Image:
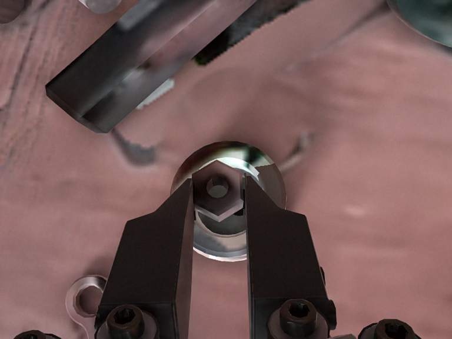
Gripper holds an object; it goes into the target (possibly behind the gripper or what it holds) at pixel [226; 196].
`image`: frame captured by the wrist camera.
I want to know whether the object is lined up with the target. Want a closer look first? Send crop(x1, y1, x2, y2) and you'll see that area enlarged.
crop(140, 110, 300, 270)
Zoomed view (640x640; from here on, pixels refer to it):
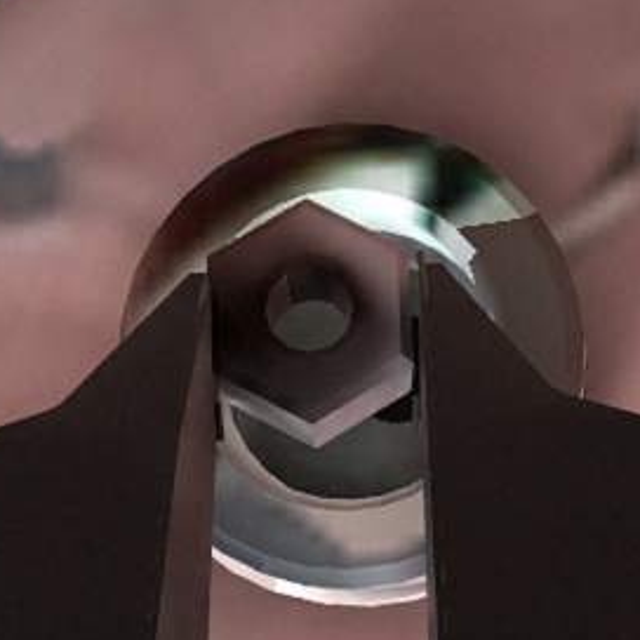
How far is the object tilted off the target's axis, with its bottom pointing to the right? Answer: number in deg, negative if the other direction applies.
-7
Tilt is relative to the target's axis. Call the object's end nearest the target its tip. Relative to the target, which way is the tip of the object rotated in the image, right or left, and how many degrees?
Left, 7 degrees
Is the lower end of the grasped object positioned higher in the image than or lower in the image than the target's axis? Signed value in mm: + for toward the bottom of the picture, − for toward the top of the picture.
2
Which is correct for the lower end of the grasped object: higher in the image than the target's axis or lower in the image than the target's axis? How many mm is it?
Lower, 2 mm
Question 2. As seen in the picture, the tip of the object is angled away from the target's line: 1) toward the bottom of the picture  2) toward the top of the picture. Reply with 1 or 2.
1
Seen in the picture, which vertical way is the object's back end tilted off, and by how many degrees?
Up, 5°
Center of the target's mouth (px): (345, 346)
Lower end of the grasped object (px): (313, 342)
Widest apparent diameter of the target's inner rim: 318 px
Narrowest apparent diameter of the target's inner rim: 307 px
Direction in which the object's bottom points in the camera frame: [0.02, 0.30, 0.95]
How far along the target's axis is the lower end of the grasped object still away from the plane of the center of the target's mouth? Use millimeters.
Hard to tell from nearly end-on: about 3 to 19 mm. A look from the side would settle it.
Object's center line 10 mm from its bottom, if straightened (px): (290, 319)
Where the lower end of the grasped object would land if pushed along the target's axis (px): (339, 368)
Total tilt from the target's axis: 9°
